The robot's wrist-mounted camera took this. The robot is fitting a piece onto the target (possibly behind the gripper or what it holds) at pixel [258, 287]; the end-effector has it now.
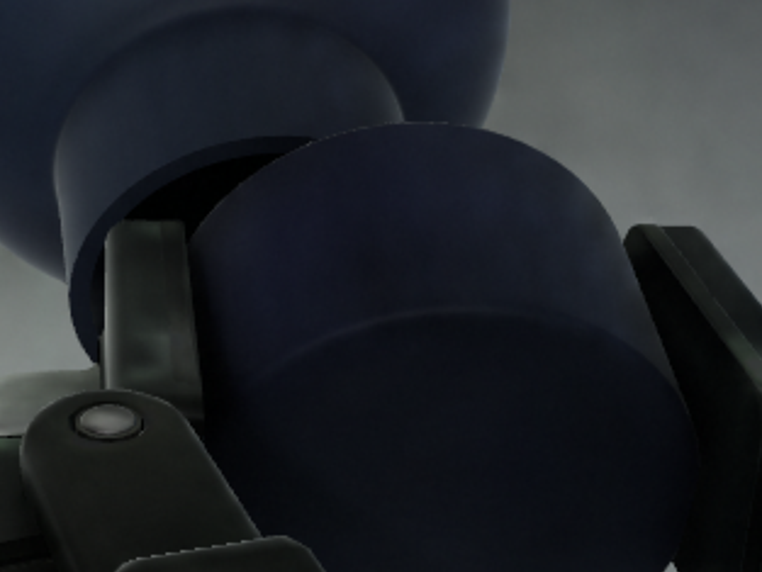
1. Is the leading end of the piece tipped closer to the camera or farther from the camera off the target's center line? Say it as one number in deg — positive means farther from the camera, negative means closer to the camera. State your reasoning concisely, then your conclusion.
If it were straight, the piece would be seen about 45° from end-on
It's seen about 40° from end-on
Its tail end leans 45 - 40 = 5° closer to the camera, so its leading end points farther from the camera
Answer: +5

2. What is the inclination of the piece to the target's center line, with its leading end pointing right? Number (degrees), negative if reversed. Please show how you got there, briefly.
Leading end at (395, 309)
20 mm back along its center line: (426, 459)
If it were straight, that would be at (443, 470)
The difference has a component of 14.3 px left
At about 11.99 px/mm, that's 14.3 / 11.99 = 1.2 mm
Its tail end leans asin(1.2 / 20) = 3° that way, so its leading end points right
Answer: +3

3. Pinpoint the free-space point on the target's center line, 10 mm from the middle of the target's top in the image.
(274, 360)

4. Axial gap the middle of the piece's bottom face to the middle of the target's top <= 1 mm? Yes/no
no

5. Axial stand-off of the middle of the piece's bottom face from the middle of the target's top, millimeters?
7.0 mm

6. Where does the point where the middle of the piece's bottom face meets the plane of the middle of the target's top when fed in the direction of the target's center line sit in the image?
(380, 259)
